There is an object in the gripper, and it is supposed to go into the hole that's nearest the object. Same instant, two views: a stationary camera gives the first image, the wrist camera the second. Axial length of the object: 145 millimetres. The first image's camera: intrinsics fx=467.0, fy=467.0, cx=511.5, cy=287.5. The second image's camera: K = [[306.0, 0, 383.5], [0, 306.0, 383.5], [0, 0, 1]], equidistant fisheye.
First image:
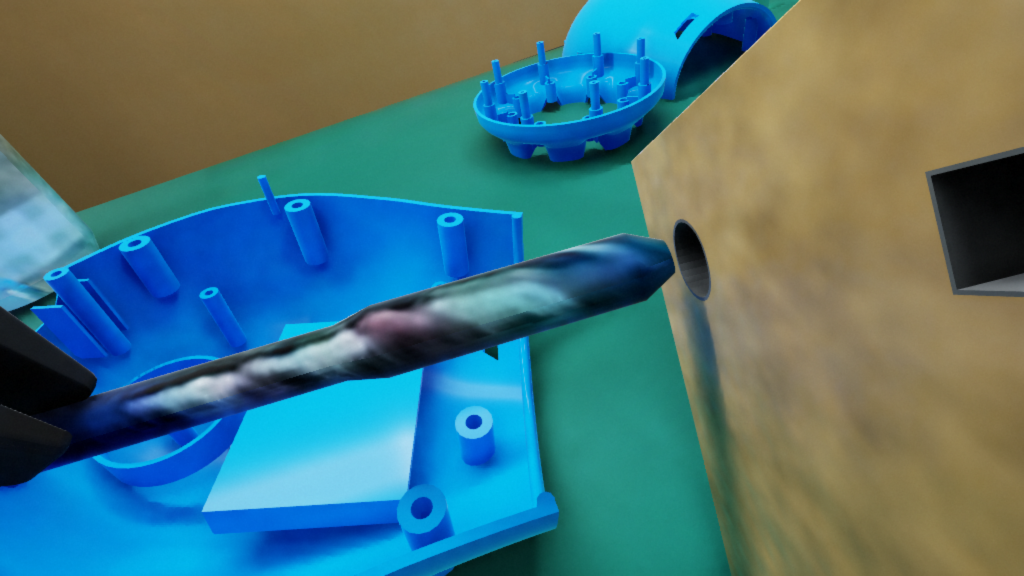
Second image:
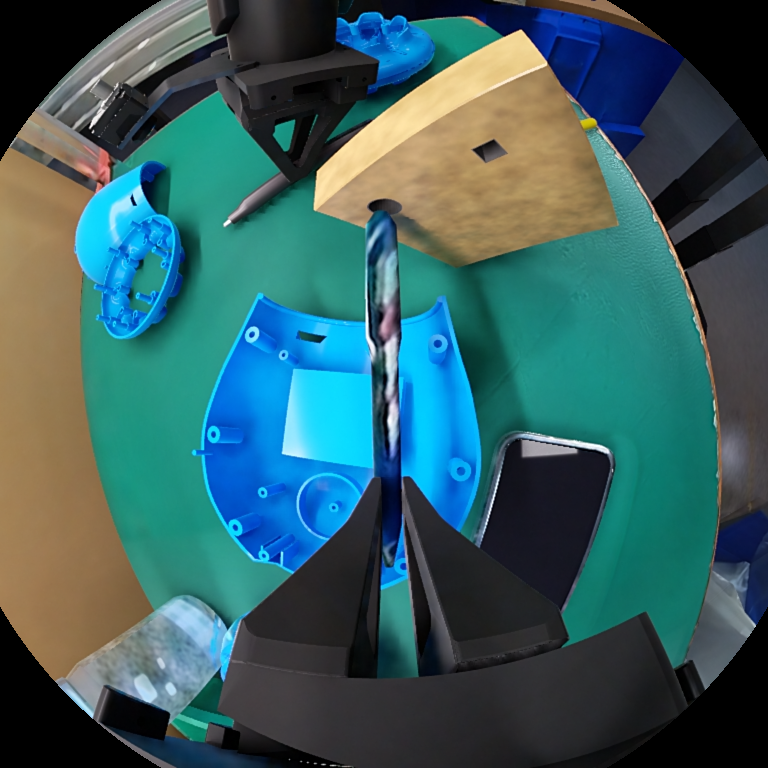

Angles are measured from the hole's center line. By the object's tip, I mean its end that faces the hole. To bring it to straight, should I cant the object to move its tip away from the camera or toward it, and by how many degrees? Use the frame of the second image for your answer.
Tip away from the camera, 4°
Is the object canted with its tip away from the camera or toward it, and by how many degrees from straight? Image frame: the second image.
Tip toward the camera, 4°
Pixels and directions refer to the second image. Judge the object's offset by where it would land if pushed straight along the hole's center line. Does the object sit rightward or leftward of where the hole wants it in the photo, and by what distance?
Leftward, 1.5 mm
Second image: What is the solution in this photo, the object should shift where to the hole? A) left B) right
B
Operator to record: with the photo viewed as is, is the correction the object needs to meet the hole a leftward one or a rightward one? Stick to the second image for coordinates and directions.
Rightward
